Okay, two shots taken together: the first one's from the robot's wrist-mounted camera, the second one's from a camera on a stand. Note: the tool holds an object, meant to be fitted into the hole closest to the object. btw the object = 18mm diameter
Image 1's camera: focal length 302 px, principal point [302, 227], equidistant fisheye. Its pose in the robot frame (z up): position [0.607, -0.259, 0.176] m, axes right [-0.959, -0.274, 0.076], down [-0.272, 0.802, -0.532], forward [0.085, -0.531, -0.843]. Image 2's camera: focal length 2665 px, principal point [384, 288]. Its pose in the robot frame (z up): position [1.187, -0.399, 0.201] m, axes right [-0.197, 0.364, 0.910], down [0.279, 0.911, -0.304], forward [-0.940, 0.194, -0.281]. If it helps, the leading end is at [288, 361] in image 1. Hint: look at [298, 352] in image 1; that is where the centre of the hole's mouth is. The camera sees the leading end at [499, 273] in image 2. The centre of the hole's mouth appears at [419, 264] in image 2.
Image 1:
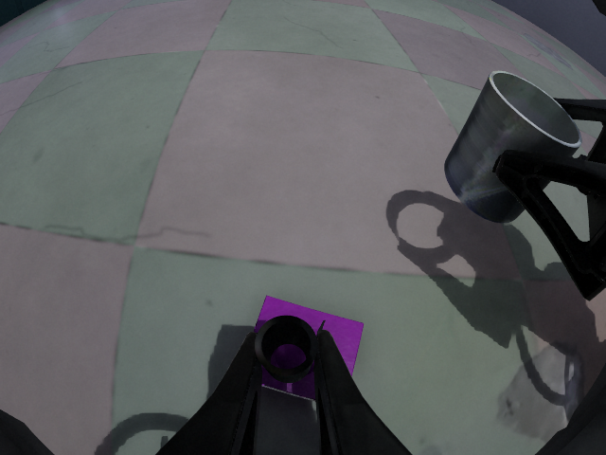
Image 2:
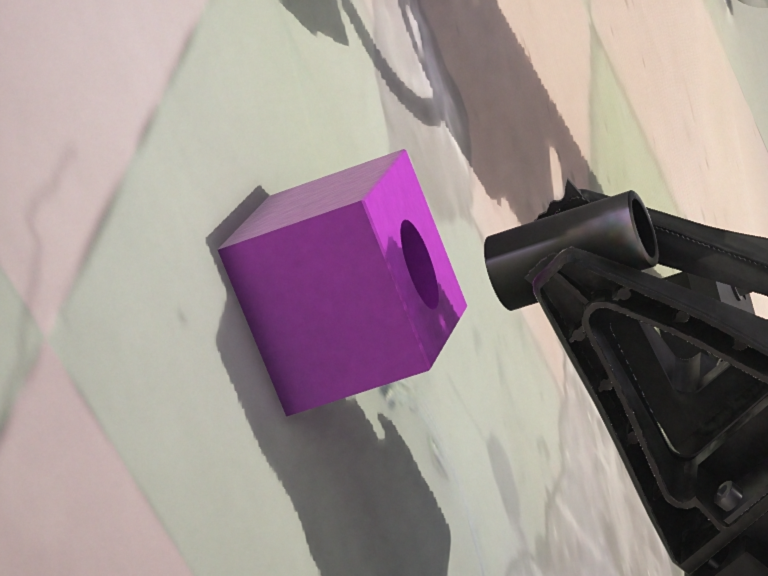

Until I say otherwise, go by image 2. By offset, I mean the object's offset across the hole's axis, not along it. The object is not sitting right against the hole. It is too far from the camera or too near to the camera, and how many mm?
Too near to the camera, by 1.7 mm.

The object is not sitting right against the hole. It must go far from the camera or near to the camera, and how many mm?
Far from the camera, by 1.7 mm.

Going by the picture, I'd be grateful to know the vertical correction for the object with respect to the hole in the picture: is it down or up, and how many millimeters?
Up, 7.8 mm

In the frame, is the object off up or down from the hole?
down

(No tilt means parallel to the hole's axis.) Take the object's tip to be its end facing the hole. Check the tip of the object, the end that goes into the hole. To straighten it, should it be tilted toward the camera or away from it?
Toward the camera

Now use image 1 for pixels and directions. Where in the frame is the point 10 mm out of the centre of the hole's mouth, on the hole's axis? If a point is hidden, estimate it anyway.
[300, 349]

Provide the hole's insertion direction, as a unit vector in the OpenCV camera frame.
[-0.08, 0.53, 0.84]

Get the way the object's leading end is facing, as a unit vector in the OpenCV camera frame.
[-0.03, 0.54, 0.84]

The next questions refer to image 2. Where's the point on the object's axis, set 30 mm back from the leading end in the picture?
[620, 235]

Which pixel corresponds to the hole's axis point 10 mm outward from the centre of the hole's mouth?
[459, 251]

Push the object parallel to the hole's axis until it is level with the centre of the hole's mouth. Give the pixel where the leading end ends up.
[428, 297]

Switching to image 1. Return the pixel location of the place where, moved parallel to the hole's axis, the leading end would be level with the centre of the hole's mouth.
[287, 365]
